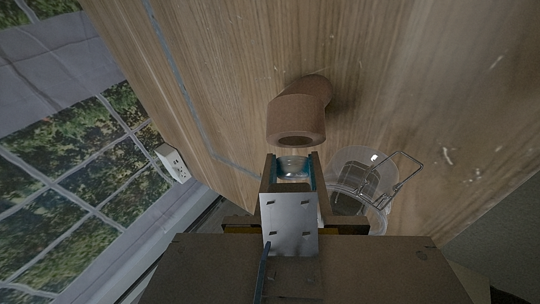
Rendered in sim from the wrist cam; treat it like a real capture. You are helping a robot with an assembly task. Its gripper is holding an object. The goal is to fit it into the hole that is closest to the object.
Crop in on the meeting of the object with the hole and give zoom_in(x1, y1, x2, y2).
zoom_in(260, 110, 360, 210)
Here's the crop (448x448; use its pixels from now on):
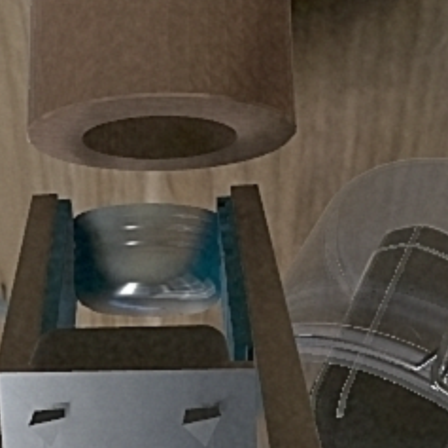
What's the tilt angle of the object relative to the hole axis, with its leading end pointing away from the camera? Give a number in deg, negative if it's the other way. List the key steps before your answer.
If it were straight, the object would be seen about 79° from end-on
It's seen about 77° from end-on
Its rear end leans 79 - 77 = 2° nearer to the camera, so its leading end points further from the camera
Answer: 2
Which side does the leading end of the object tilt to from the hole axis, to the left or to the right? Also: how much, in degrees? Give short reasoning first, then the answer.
Leading end at (146, 221)
20 mm back along its center line: (148, 309)
If it were straight, that would be at (147, 309)
The difference has a component of 0.9 px to the right
At about 4.51 px/mm, that's 0.9 / 4.51 = 0.2 mm
Its rear end leans asin(0.2 / 20) = 1° that way, so its leading end points to the left
Answer: 1° left
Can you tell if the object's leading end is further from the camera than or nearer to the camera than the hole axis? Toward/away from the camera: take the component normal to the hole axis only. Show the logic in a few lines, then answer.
Leading end at (146, 221), hole at (158, 139)
Gap along the axis ≈ 18.3 mm
Pushed straight in, it lands at (145, 143)
Its miss has a component of 4.2 px further from the camera
Scale that way ≈ 1.2 px/mm
Offset = 4.2 / 1.2 = 3.5 mm
Answer: Further
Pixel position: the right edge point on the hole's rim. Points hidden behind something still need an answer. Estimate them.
(237, 137)
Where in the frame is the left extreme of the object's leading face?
(73, 222)
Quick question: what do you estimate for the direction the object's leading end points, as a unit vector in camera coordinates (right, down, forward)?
[0.01, -0.97, 0.26]
